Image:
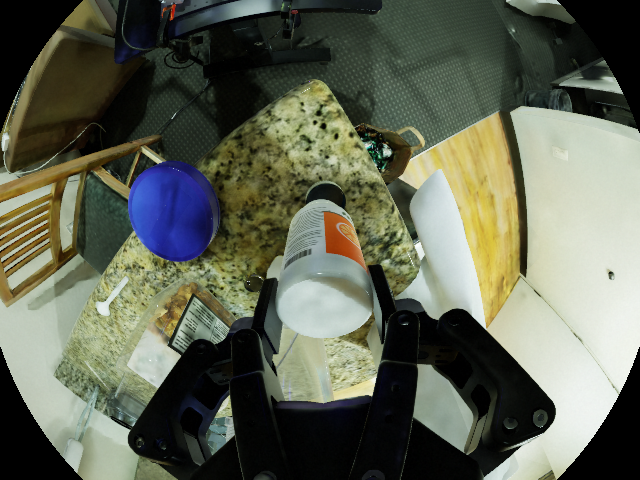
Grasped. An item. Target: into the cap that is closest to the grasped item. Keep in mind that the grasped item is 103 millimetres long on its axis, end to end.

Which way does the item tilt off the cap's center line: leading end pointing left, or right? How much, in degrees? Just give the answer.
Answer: Right, 4.3°
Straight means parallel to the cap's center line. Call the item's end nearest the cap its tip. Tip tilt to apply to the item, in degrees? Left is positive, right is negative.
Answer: +4.3°
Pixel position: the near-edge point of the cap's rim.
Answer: (321, 185)
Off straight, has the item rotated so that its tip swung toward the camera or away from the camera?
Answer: Toward the camera
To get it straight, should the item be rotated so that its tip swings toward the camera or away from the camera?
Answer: Away from the camera
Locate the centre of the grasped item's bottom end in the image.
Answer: (321, 219)
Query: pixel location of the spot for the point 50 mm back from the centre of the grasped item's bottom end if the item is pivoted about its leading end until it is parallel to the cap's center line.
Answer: (327, 248)
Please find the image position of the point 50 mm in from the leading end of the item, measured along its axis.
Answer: (322, 251)
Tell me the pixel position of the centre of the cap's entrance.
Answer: (326, 203)
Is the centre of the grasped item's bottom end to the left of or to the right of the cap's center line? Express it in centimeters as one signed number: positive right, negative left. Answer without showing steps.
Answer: -0.81
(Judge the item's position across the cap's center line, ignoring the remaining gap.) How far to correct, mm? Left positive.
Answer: -8.1 mm
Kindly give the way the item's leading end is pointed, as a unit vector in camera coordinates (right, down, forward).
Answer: [-0.01, -0.51, 0.86]
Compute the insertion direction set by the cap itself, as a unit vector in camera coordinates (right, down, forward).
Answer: [-0.08, -0.46, 0.88]
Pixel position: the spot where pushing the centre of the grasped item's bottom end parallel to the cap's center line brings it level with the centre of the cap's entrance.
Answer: (318, 207)
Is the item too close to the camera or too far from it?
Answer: Too far
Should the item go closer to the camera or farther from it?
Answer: Closer
